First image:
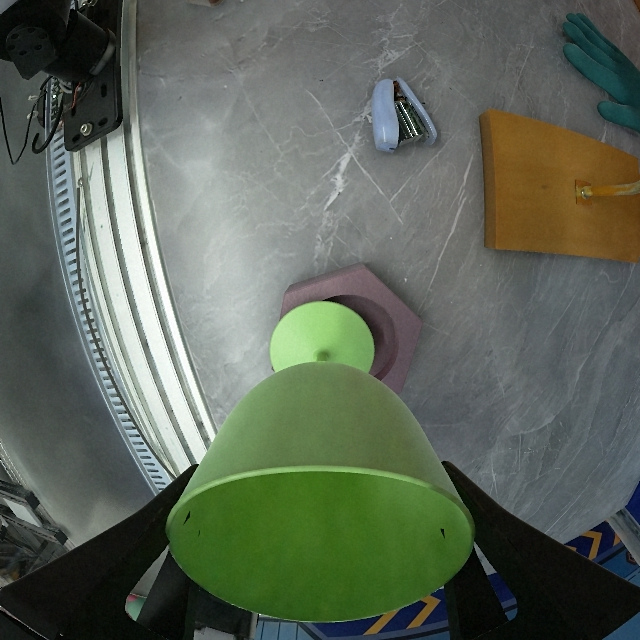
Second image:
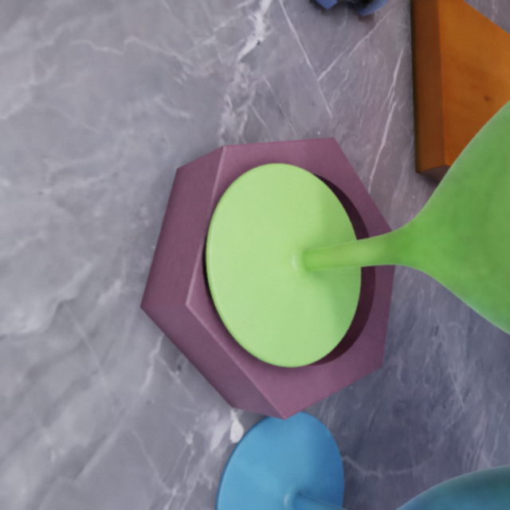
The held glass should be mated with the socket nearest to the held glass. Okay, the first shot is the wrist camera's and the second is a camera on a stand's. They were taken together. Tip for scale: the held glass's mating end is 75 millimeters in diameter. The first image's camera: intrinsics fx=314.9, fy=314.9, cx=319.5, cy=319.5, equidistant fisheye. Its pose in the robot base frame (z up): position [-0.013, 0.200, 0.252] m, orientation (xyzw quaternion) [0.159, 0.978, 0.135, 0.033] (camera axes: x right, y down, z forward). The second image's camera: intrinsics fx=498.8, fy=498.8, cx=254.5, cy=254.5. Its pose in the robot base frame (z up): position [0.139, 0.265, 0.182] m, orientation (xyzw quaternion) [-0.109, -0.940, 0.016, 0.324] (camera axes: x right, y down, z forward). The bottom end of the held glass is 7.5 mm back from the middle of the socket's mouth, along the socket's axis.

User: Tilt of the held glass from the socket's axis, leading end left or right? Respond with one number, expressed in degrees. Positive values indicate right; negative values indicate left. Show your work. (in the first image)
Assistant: Leading end at [321, 352]
50 mm back along its center line: [321, 384]
If it were straight, that would be at [320, 385]
The difference has a component of 1.0 px right
At about 1.77 px/mm, that's 1.0 / 1.77 = 0.6 mm
Its rear end leans asin(0.6 / 50) = 1° that way, so its leading end points left
Answer: -1
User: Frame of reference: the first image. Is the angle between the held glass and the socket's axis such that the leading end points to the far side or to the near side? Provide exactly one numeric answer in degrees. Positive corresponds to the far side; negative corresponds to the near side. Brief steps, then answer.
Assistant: Leading end at [321, 352]
50 mm back along its center line: [321, 384]
If it were straight, that would be at [320, 385]
The difference has a component of 0.8 px to the near side
At about 1.56 px/mm, that's 0.8 / 1.56 = 0.5 mm
Its rear end leans asin(0.5 / 50) = 1° that way, so its leading end points to the far side
Answer: 1
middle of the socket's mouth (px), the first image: [346, 346]
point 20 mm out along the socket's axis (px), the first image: [348, 357]
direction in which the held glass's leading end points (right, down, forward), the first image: [0.01, -0.26, 0.96]
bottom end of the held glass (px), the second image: [290, 263]
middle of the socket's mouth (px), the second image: [312, 267]
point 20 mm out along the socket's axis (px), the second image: [349, 262]
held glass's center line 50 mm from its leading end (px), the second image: [405, 246]
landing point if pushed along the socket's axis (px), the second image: [278, 265]
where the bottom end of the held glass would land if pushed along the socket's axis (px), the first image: [322, 348]
